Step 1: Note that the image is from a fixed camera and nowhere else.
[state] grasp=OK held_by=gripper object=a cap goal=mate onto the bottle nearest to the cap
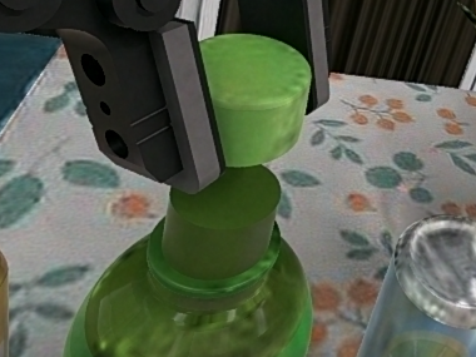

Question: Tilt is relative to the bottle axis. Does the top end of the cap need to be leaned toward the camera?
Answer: No

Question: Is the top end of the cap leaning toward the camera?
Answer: Yes

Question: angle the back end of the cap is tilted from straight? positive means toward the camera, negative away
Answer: +5°

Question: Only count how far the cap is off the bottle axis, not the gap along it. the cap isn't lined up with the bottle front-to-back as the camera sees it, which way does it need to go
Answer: forward, toward the camera

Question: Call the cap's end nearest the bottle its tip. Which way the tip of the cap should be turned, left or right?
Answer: It should be turned to the left.

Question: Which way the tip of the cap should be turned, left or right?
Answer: It should be turned to the left.
